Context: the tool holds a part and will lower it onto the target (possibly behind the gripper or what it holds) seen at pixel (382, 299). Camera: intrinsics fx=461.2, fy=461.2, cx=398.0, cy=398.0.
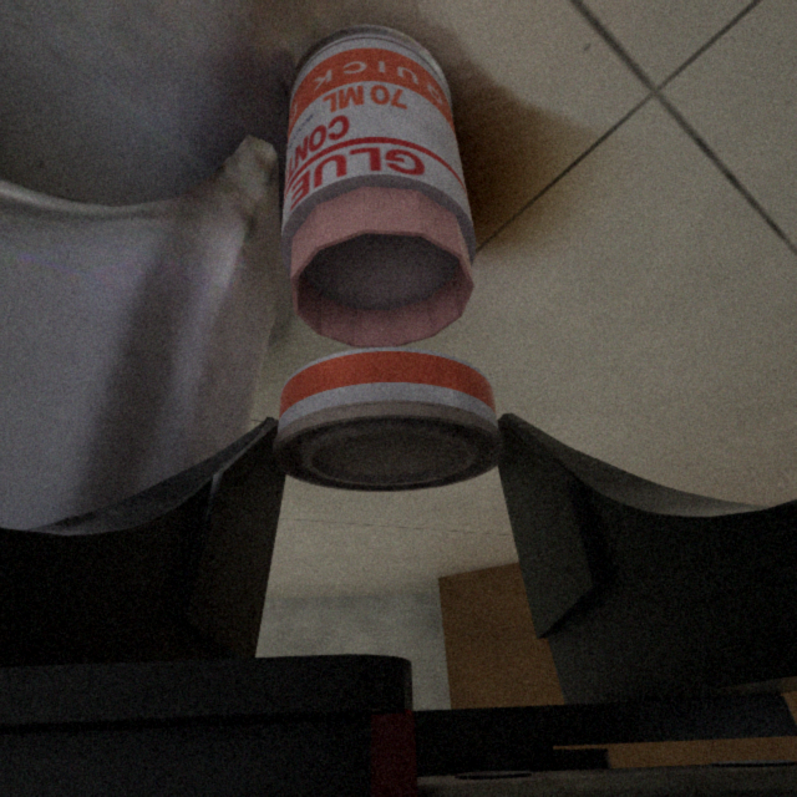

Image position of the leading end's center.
(388, 403)

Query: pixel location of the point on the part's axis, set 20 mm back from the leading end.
(390, 461)

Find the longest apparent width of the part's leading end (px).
212 px

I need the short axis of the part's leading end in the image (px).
94 px

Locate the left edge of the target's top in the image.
(291, 304)

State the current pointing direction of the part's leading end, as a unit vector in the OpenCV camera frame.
[-0.04, -0.90, 0.44]

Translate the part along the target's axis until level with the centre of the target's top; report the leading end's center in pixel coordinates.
(383, 319)

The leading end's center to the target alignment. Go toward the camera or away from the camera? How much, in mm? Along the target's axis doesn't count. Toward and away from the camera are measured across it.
toward, 11.5 mm

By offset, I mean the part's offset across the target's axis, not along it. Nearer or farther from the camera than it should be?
farther

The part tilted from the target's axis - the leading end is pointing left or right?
right

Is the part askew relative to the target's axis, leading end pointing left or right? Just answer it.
right
